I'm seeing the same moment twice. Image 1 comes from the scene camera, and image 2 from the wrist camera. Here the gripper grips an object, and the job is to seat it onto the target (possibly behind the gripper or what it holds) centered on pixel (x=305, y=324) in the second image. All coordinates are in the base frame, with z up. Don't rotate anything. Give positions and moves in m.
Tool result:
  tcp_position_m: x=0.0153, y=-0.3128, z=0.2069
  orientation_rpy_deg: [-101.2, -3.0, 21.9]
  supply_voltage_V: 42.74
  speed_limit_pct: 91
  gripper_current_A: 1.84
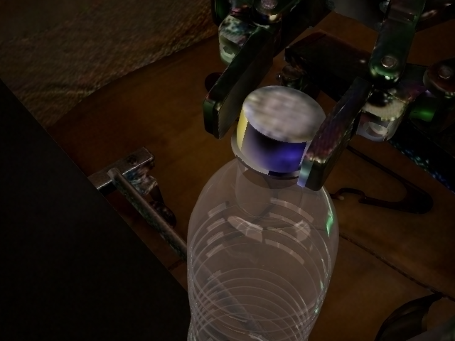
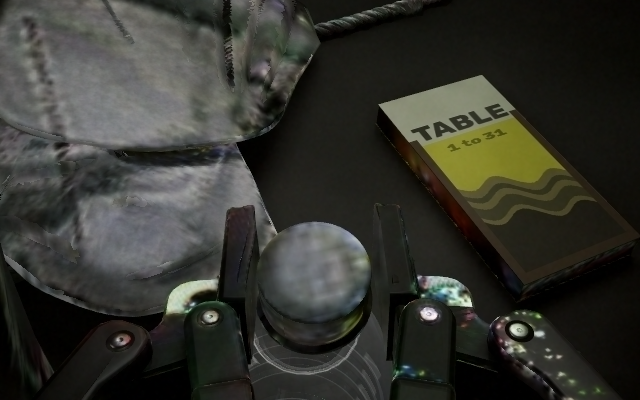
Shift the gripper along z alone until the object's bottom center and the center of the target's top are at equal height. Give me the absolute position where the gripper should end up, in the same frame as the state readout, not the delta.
x=0.0153, y=-0.3128, z=0.1889
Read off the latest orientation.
[-101.2, -3.0, 21.9]
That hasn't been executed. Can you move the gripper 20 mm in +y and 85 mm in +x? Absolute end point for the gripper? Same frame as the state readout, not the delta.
x=0.1003, y=-0.2928, z=0.2069
